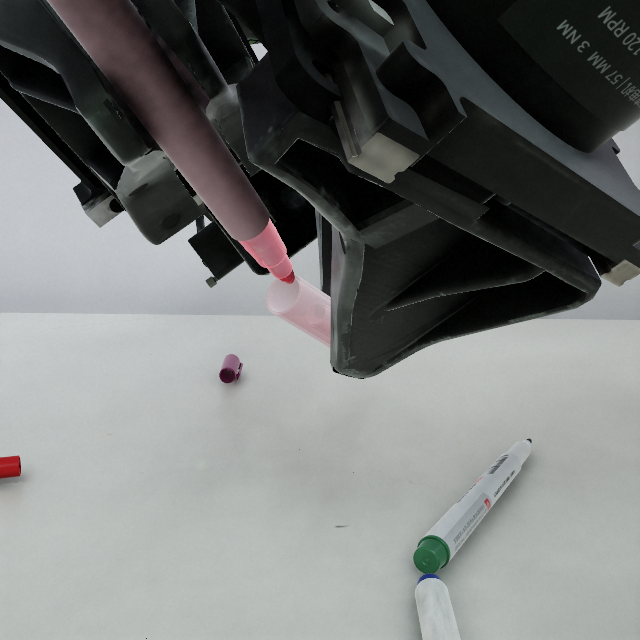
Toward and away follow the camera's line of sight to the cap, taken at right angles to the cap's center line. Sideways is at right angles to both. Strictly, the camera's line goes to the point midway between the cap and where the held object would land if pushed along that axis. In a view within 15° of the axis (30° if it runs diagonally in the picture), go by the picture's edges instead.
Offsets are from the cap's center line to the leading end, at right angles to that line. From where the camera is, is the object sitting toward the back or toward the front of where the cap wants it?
front

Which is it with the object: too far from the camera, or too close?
Too close to the camera, 1.1 mm.

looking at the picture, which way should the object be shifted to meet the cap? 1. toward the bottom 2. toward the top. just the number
1

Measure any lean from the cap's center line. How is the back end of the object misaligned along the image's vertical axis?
Tilted up

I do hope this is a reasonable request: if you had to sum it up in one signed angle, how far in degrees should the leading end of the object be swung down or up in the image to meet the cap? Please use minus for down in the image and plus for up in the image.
+14°

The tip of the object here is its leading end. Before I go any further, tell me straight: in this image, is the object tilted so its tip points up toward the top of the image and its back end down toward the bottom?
No

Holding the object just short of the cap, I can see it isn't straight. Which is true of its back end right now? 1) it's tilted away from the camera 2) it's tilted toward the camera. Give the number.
2
